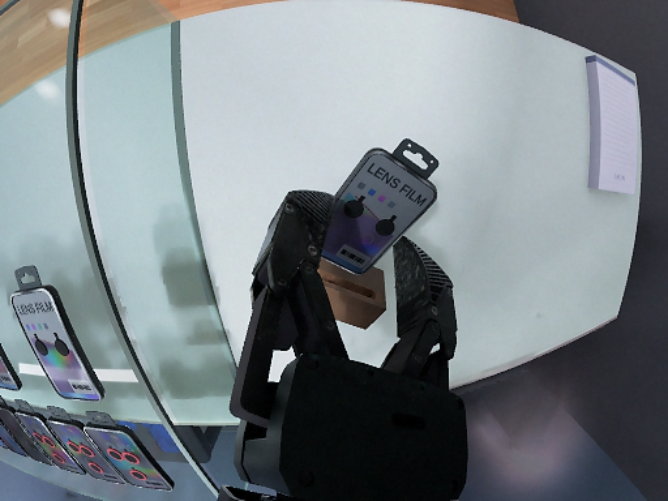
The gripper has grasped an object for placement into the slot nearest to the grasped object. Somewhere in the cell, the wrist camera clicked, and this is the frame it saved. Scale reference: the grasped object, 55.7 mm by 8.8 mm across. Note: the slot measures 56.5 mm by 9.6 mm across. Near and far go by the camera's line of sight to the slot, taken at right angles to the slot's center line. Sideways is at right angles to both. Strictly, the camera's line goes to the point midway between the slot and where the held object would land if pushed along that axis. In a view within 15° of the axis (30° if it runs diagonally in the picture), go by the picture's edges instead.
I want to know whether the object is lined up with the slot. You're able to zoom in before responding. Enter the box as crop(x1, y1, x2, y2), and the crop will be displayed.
crop(200, 50, 450, 300)
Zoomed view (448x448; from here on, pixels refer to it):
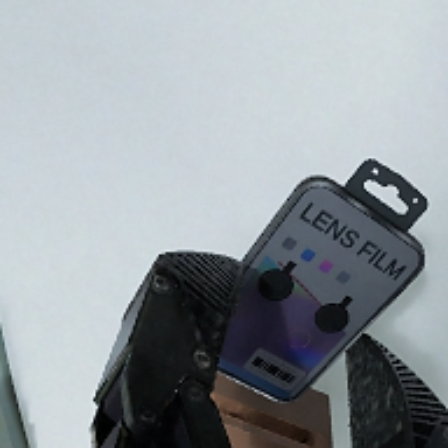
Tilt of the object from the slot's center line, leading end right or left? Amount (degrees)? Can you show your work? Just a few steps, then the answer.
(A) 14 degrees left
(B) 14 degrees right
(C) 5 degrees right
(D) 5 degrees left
Leading end at (236, 376)
50 mm back along its center line: (305, 295)
If it were straight, that would be at (294, 290)
The difference has a component of 11.8 px right
At about 2.66 px/mm, that's 11.8 / 2.66 = 4.4 mm
Its rear end leans asin(4.4 / 50) = 5° that way, so its leading end points left
So: D
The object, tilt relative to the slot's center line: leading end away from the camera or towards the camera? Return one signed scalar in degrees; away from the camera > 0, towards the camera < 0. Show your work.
If it were straight, the object would be seen about 51° from end-on
It's seen about 54° from end-on
Its rear end leans 54 - 51 = 3° away from the camera, so its leading end points towards the camera
So: -3
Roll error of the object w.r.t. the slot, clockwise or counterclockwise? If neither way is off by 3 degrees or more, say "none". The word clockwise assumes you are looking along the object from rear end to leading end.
none
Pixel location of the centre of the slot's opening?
(261, 420)
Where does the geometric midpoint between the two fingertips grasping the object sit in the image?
(304, 283)
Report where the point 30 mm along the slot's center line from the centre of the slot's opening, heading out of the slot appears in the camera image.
(294, 377)
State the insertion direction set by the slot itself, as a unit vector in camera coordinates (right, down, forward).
[-0.44, 0.66, 0.61]
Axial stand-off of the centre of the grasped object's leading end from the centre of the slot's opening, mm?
16.4 mm
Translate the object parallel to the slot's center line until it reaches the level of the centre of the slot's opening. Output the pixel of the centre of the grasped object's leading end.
(220, 400)
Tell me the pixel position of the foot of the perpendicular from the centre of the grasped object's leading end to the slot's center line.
(278, 397)
